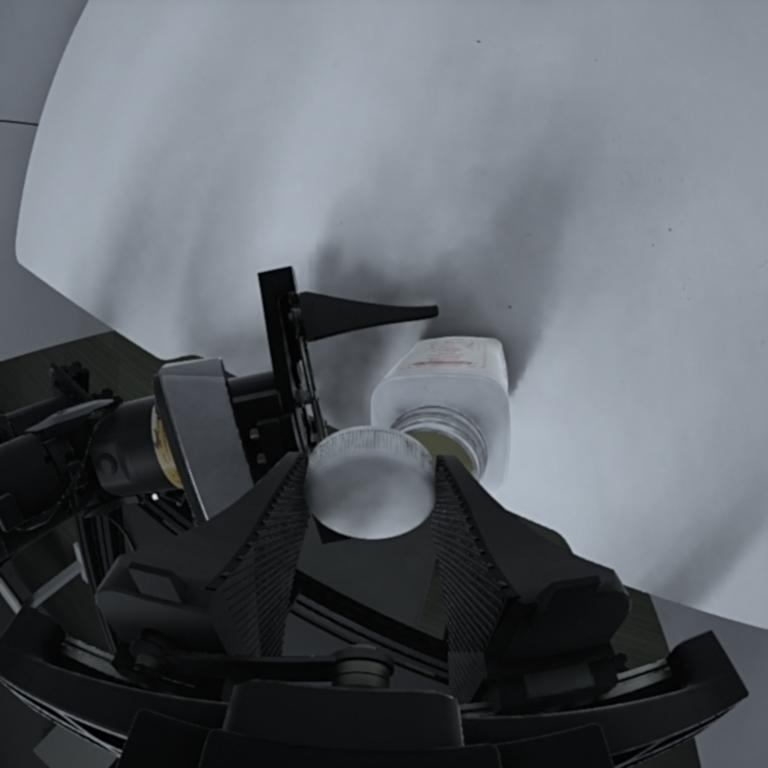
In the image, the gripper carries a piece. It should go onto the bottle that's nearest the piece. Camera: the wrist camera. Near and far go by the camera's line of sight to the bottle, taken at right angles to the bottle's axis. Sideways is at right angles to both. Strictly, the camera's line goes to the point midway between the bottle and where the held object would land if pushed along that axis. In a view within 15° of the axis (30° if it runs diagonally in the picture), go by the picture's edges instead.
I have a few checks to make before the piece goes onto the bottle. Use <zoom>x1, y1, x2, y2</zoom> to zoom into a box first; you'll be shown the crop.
<zoom>250, 280, 590, 620</zoom>
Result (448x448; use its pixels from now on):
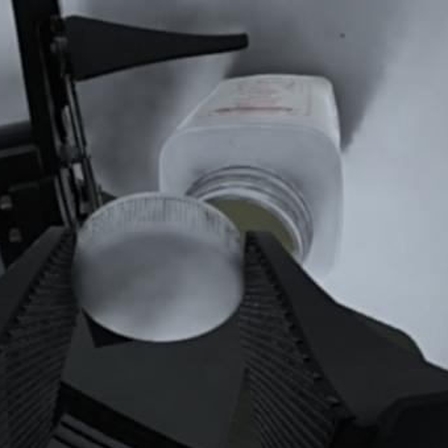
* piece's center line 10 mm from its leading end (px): (158, 288)
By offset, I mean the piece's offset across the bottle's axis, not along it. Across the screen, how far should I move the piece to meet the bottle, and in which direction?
16.9 mm to the right
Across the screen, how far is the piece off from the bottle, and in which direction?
16.9 mm to the left
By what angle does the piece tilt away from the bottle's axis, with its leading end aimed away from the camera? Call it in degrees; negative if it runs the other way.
-9
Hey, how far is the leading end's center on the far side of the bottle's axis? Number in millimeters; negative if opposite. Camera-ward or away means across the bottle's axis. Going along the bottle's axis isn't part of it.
-0.5
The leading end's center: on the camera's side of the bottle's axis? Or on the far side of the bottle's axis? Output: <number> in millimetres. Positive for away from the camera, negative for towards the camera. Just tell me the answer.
-0.5
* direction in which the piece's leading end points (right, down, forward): [0.00, -0.52, 0.85]
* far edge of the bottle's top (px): (209, 304)
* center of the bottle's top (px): (234, 256)
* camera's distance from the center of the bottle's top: 13.6 cm
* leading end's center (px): (159, 257)
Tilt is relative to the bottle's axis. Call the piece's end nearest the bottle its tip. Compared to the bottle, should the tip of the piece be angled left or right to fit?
Right.
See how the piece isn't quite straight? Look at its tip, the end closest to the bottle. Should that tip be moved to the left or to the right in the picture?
Right
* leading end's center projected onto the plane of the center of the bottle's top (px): (177, 227)
